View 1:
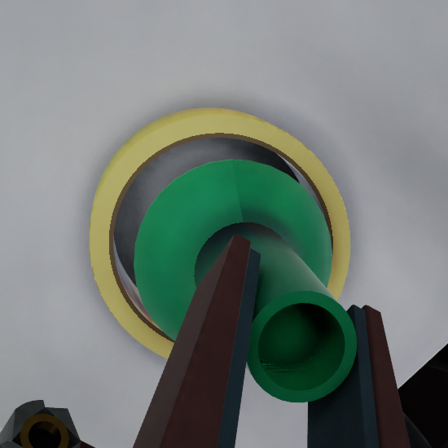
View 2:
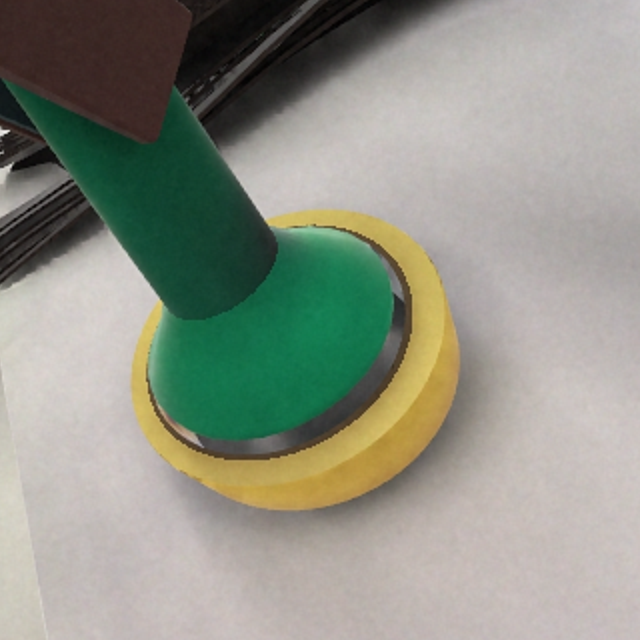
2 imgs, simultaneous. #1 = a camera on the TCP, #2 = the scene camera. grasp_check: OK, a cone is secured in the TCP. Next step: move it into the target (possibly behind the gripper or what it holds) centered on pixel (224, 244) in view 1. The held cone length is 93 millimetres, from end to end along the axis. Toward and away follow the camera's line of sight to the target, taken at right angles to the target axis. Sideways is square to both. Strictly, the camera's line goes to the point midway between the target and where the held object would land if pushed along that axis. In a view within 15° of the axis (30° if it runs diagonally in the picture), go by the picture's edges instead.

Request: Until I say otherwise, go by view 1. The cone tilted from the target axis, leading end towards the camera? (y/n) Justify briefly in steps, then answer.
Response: Leading end at (233, 258)
50 mm back along its center line: (260, 296)
If it were straight, that would be at (258, 304)
The difference has a component of 6.2 px towards the camera
At about 3.56 px/mm, that's 6.2 / 3.56 = 1.7 mm
Its back end leans asin(1.7 / 50) = 2° that way, so its leading end points away from the camera
Final answer: no
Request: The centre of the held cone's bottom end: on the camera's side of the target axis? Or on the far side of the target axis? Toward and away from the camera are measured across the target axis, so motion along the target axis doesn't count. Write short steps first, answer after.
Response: View 1: leading end at (233, 258), target at (224, 244)
View 2: leading end at (257, 326), target at (259, 328)
Let g be the gap along the axis, d the offset away from view 1's camera, and s the offset to the right in view 1
s ≈ 0.6 mm
In view 1 it looks 5.8 mm out along the axis: 0.26 g + 0.97 d - 0.01 s = 5.8
In view 2 it looks 0.7 mm out along the axis: 0.7 g - 0.7 d - 0.13 s = 0.7
Solving: g = 5.6 mm, d = 4.5 mm
Final answer: far side
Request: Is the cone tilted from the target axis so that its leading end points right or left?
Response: left
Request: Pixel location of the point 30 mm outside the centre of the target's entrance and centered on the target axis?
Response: (235, 266)
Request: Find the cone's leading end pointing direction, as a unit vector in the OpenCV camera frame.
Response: [-0.12, -0.04, 0.99]
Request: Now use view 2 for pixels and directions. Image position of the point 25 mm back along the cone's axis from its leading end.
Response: (214, 267)
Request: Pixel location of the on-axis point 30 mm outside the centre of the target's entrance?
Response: (207, 263)
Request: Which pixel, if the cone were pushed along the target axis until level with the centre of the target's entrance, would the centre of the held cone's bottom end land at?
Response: (266, 337)
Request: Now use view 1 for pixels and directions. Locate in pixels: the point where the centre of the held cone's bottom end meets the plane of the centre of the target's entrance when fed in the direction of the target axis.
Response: (231, 254)
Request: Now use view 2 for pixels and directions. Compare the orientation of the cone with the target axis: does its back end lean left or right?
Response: right
